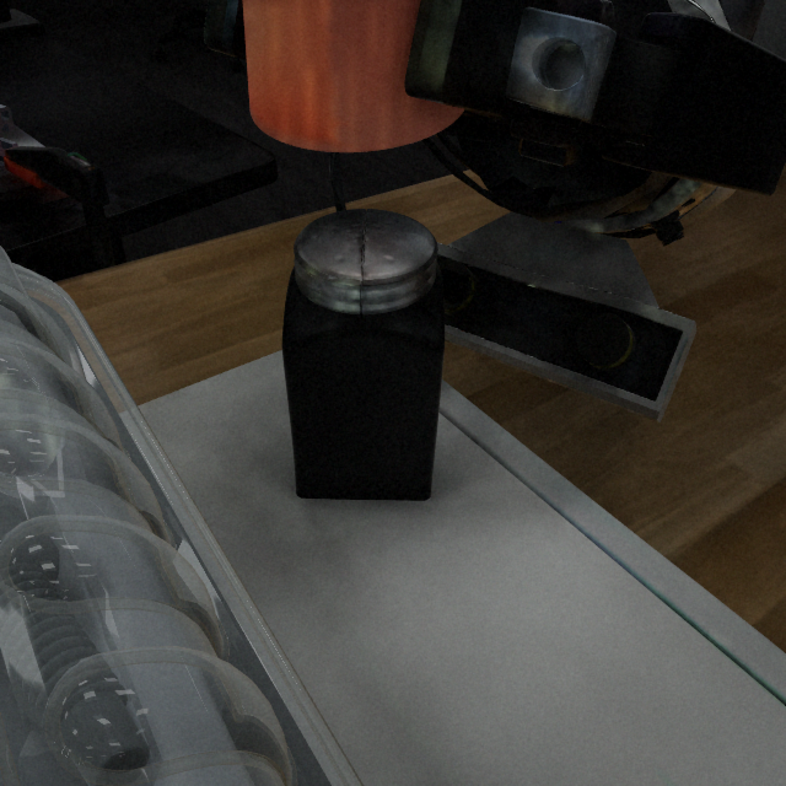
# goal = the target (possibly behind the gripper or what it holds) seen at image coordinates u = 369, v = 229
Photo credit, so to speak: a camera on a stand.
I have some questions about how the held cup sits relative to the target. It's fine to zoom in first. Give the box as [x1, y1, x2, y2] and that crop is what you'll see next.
[240, 0, 600, 360]
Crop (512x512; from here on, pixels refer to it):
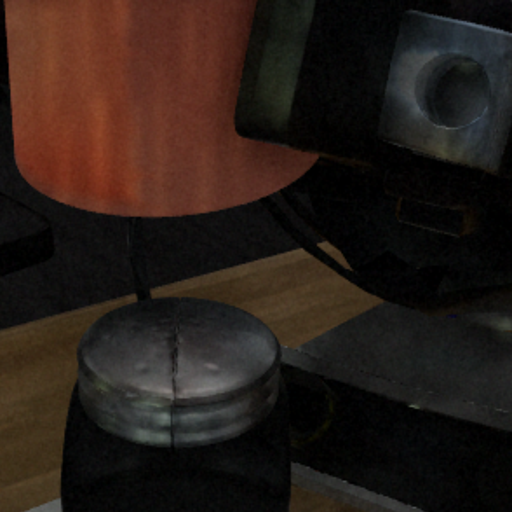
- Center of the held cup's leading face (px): [169, 145]
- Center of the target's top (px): [184, 325]
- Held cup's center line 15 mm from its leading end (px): [162, 21]
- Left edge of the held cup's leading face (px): [13, 150]
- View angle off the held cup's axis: 66°
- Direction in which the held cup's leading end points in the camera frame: [0.03, 0.70, 0.71]
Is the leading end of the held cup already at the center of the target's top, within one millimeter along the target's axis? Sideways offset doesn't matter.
No
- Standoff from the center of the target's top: 0.028 m
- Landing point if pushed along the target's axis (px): [168, 335]
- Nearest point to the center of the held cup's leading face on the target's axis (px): [187, 137]
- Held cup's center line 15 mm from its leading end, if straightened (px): [171, 18]
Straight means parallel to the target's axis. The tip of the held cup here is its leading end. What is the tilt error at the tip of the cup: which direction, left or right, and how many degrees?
Right, 4°
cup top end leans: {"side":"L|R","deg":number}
{"side":"L","deg":4}
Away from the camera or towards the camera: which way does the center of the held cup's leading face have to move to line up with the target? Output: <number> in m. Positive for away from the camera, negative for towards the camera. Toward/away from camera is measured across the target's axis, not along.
0.003
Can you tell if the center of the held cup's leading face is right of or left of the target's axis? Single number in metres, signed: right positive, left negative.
-0.002
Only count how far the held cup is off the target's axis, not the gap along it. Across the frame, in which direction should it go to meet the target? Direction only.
right
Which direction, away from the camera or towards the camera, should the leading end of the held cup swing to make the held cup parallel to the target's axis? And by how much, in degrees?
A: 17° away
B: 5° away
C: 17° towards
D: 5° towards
D
